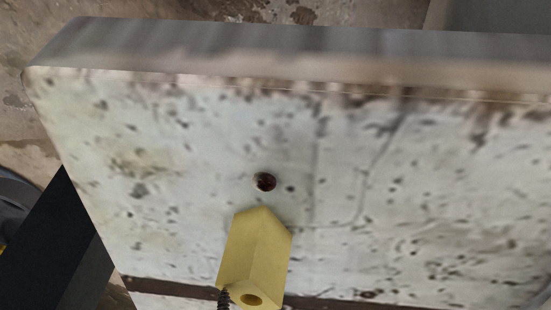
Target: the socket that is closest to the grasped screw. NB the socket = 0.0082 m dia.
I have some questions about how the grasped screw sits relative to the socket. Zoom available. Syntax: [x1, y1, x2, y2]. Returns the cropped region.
[150, 170, 290, 310]
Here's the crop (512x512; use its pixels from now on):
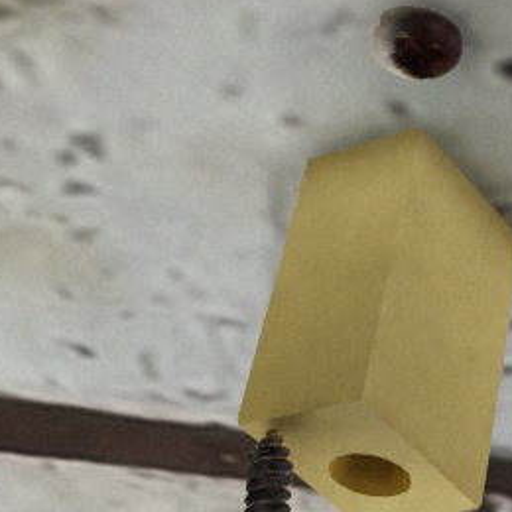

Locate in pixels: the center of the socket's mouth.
(369, 475)

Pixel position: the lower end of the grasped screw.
(271, 432)

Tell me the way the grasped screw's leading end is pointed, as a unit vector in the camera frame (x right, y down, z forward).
[-0.01, -0.71, 0.71]

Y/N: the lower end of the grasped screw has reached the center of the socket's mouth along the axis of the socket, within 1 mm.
Yes

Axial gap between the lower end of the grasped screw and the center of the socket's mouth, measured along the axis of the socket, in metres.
0.000 m

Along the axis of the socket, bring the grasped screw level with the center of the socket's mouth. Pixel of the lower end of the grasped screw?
(272, 428)

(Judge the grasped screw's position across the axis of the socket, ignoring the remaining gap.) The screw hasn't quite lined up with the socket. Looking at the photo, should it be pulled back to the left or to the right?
It should be pulled back to the right.

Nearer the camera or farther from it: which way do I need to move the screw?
Farther from it.

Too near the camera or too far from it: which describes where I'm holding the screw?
Too near the camera.

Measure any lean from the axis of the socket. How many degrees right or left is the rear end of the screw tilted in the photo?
9° right.

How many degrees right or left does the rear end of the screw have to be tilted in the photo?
9° left.
